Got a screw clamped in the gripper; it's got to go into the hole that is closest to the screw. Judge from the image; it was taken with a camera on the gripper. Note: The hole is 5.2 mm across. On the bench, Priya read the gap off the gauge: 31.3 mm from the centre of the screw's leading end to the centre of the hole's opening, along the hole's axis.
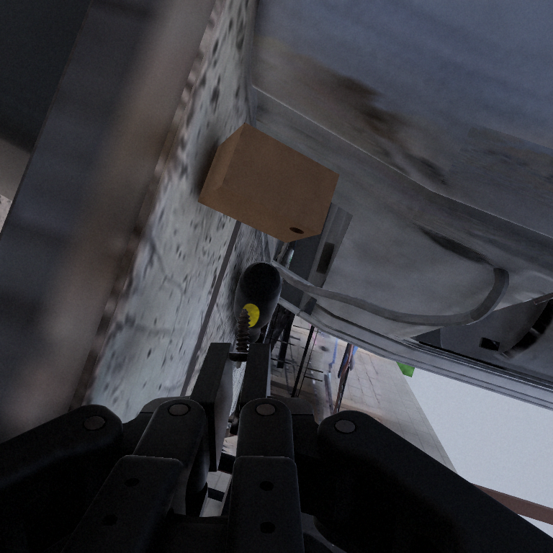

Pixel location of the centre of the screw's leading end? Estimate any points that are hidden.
(244,308)
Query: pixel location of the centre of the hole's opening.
(296,230)
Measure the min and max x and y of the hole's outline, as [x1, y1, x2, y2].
[289, 227, 303, 233]
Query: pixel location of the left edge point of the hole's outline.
(289,228)
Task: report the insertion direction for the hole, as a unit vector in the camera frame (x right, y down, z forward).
[0.31, -0.93, 0.20]
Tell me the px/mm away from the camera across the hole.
0.9
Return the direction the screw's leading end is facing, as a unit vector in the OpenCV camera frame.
[0.05, -0.98, 0.18]
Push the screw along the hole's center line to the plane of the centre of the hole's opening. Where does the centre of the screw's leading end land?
(274,220)
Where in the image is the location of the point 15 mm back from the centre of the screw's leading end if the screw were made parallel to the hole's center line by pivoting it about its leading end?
(229,353)
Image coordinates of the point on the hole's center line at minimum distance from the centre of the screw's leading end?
(268,317)
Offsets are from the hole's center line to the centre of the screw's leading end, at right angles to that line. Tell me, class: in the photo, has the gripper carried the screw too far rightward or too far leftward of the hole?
It has carried it too far leftward.
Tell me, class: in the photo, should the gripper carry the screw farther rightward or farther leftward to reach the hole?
It should carry it farther rightward.
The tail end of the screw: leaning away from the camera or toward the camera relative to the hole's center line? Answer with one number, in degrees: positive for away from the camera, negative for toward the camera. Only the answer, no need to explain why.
1
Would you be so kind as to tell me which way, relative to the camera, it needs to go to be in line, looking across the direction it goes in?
Away from the camera
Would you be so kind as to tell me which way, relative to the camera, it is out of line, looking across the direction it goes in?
Toward the camera
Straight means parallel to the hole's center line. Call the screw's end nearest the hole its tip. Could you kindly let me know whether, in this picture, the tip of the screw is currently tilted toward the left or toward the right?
The tip is tilted toward the left.
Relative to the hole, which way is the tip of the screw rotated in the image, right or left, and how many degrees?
Left, 15 degrees
